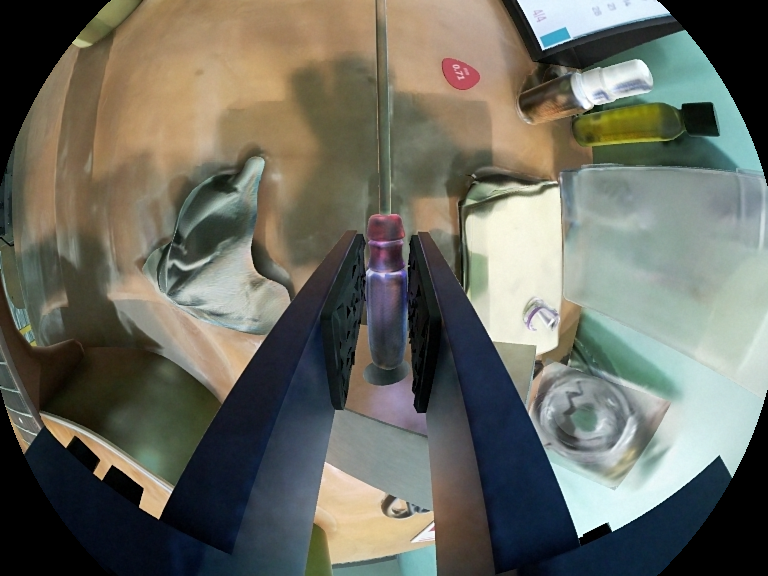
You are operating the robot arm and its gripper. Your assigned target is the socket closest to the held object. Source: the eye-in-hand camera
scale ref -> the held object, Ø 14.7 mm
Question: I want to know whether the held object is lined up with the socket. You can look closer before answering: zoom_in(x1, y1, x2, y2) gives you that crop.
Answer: zoom_in(250, 210, 480, 440)
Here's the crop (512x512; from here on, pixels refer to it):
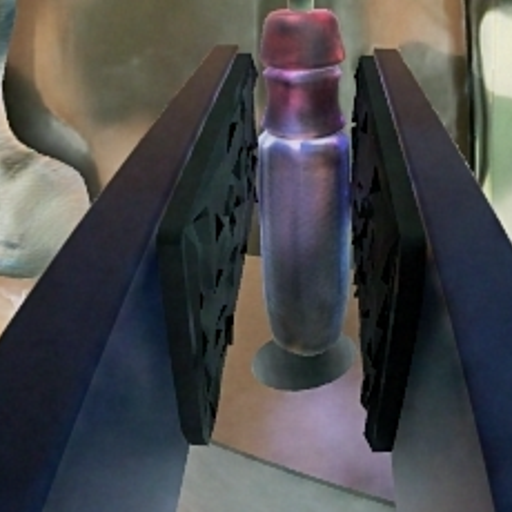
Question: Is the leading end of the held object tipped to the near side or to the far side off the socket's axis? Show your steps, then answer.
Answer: If it were straight, the held object would be seen about 57° from end-on
It's seen about 54° from end-on
Its tail end leans 57 - 54 = 3° to the near side, so its leading end points to the far side
Answer: far side
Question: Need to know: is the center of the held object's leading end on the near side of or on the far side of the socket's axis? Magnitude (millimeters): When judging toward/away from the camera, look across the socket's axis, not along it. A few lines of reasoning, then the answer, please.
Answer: Leading end at (307, 338), socket at (303, 357)
Gap along the axis ≈ 5.9 mm
Pushed straight in, it lands at (312, 364)
Its miss has a component of 8.3 px to the near side
Scale that way ≈ 3.06 px/mm
Offset = 8.3 / 3.06 = 2.7 mm
Answer: near side, 2.7 mm
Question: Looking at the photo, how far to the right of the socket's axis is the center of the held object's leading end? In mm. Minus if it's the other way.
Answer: 1.3
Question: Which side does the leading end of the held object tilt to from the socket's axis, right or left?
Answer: left
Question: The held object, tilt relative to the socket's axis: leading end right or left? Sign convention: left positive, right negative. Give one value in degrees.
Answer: 8
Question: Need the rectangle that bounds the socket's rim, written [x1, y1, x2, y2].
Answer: [251, 328, 356, 391]
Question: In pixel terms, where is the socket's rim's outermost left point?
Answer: (250, 367)
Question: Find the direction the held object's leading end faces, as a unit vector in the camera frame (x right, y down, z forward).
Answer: [0.02, 0.94, 0.35]
